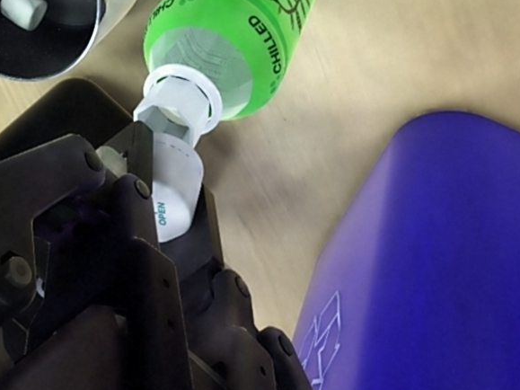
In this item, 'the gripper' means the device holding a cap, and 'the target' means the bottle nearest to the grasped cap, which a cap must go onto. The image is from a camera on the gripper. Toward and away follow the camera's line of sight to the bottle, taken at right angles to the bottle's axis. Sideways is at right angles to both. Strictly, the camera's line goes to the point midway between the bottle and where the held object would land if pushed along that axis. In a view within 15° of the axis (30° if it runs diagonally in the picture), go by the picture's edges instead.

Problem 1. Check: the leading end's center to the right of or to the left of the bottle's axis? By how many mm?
5.9 mm right
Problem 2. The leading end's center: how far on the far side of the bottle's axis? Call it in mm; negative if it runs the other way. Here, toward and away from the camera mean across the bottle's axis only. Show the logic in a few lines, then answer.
Leading end at (161, 164), bottle at (163, 130)
Gap along the axis ≈ 8.2 mm
Pushed straight on, it lands at (170, 149)
Its miss has a component of 11.5 px to the far side
Scale that way ≈ 2.0 px/mm
Offset = 11.5 / 2.0 = 5.8 mm
Answer: 5.8
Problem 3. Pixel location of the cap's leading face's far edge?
(146, 189)
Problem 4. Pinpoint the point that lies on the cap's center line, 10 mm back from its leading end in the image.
(154, 186)
